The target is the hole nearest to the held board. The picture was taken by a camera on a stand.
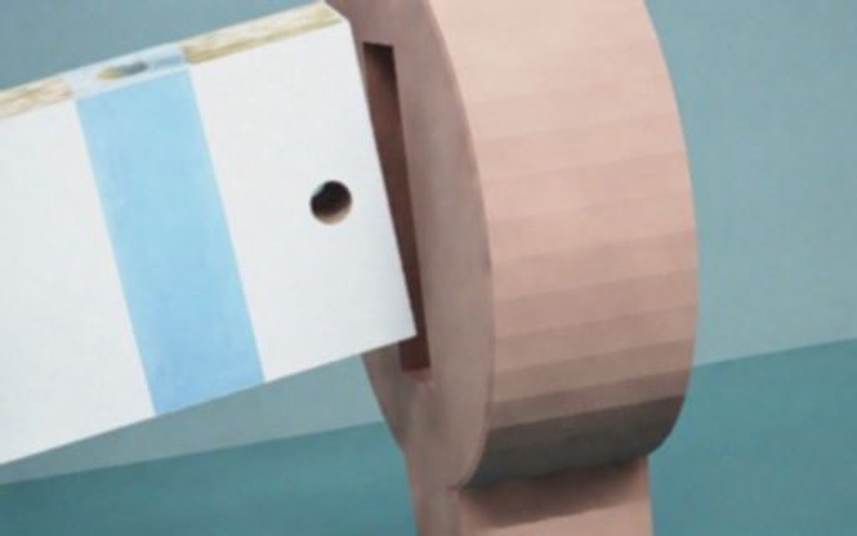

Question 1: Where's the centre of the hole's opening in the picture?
(397, 213)
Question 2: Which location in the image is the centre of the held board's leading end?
(369, 168)
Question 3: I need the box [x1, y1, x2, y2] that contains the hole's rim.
[362, 41, 433, 388]
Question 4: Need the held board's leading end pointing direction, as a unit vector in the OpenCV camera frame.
[0.93, -0.28, 0.22]
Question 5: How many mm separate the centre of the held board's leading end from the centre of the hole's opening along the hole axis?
5.2 mm
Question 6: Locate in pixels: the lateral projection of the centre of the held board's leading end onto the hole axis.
(366, 218)
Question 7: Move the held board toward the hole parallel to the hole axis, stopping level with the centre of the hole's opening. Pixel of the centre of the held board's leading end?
(401, 163)
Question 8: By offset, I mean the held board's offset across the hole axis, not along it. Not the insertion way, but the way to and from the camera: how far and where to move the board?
6.8 mm farther from the camera
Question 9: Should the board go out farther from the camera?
Yes
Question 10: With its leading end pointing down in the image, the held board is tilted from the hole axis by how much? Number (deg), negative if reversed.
-8
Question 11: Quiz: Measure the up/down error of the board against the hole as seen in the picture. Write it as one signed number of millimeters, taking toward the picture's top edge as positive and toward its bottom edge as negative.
+7.7 mm
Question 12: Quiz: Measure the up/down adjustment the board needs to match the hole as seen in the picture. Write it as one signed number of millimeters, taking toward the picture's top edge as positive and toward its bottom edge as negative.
-7.7 mm
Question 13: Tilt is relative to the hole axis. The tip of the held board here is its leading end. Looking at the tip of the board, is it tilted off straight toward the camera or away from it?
Toward
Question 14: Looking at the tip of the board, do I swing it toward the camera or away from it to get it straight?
Away
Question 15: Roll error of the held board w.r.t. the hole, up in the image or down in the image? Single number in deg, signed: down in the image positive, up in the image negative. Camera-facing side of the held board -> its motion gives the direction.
10
